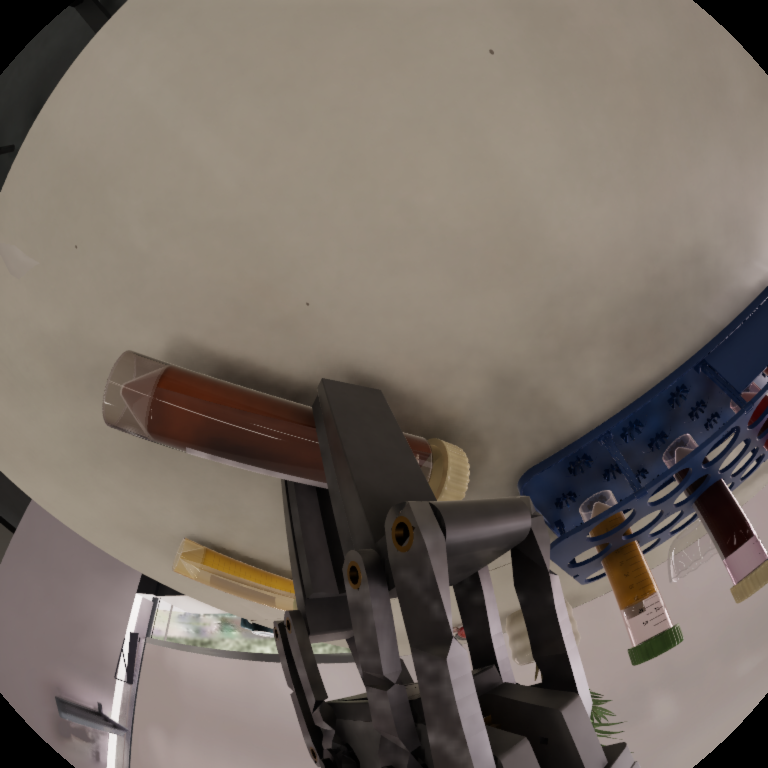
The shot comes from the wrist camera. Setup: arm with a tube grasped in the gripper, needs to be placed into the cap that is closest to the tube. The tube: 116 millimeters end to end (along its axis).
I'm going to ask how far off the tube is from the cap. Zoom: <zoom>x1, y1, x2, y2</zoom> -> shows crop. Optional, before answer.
<zoom>120, 240, 520, 640</zoom>
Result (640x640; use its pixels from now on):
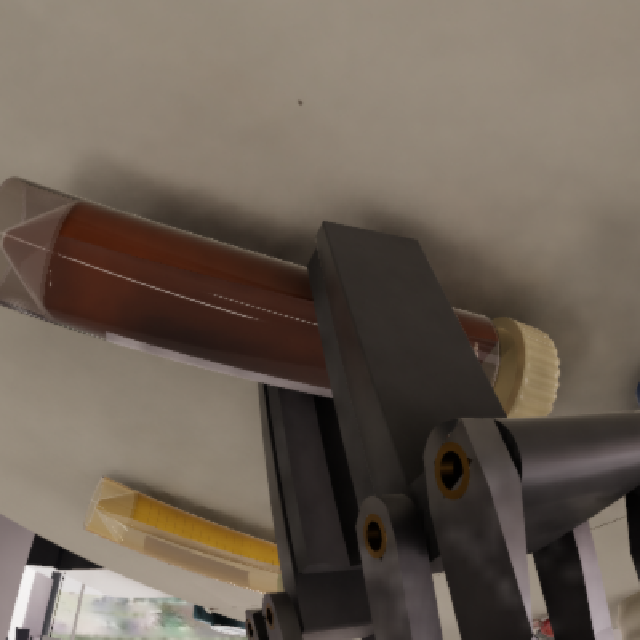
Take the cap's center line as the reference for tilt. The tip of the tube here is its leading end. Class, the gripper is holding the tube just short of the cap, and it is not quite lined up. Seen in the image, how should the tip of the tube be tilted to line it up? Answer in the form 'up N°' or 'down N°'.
down 6°
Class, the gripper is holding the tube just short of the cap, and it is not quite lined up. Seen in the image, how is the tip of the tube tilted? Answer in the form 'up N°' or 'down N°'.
up 6°
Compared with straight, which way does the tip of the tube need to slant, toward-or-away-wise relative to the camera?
Toward the camera
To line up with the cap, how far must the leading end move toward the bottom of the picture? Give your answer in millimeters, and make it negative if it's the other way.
1.8
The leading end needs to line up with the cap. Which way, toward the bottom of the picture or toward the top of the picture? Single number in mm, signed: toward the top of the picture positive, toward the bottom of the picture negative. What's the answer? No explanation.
-1.8
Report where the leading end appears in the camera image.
(469, 367)
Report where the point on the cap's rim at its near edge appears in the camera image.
(512, 388)
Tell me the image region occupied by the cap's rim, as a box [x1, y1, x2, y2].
[455, 328, 517, 432]
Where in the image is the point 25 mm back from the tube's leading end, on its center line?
(379, 348)
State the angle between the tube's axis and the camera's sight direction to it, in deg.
59°
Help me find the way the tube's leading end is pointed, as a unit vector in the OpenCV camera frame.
[0.88, 0.29, 0.38]
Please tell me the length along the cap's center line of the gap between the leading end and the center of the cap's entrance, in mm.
4.9 mm
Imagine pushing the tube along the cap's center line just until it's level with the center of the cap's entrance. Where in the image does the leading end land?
(485, 372)
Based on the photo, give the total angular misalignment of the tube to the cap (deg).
6°
